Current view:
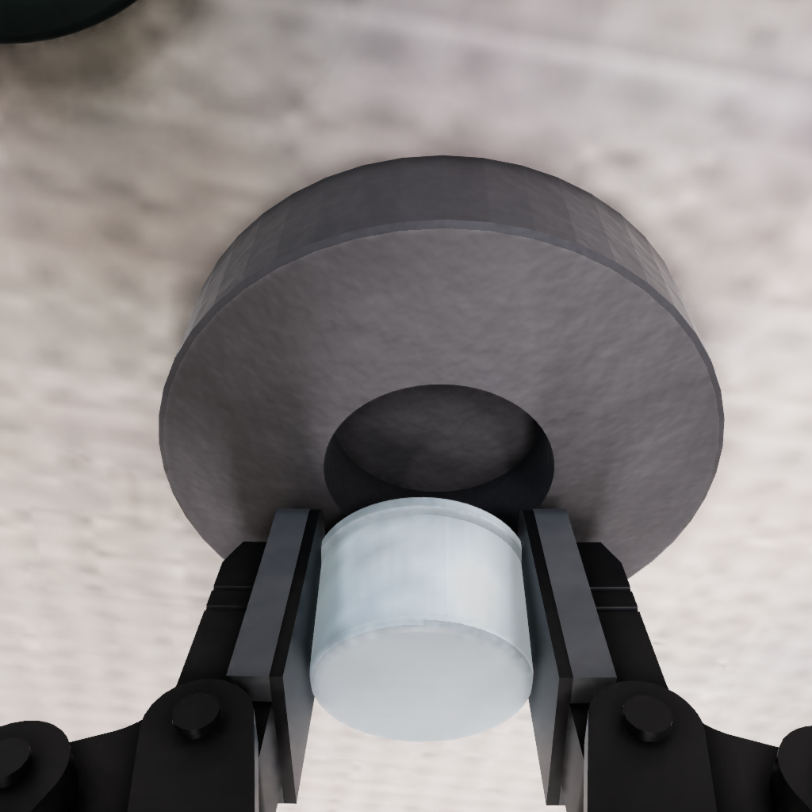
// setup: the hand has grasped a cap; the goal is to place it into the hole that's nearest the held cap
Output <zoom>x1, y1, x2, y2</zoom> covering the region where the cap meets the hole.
<zoom>180, 220, 630, 670</zoom>
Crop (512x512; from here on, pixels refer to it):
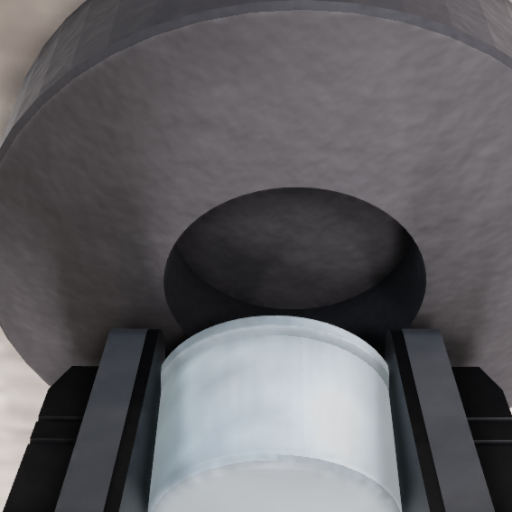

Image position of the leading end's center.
[274, 395]

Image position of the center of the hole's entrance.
[294, 289]

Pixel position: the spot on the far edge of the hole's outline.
[294, 373]

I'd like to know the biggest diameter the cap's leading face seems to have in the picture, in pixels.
240 px

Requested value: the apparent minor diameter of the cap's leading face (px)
151 px

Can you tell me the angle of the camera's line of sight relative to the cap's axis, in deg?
52°

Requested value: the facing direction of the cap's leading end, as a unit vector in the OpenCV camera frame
[0.02, -0.65, 0.76]

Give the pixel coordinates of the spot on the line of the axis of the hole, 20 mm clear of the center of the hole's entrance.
[296, 409]

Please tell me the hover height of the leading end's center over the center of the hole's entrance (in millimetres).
4.6 mm

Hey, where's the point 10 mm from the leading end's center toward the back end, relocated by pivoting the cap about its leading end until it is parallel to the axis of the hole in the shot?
[274, 455]

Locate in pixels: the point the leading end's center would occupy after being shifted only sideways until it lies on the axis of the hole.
[294, 313]

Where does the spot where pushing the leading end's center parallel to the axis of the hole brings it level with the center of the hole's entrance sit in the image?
[274, 371]

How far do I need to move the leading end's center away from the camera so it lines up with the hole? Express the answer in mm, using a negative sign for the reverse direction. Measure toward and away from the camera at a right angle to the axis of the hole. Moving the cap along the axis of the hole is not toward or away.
-16.9

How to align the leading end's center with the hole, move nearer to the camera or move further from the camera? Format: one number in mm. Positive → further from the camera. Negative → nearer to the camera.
-16.9

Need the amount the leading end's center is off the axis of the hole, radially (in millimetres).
17.1 mm
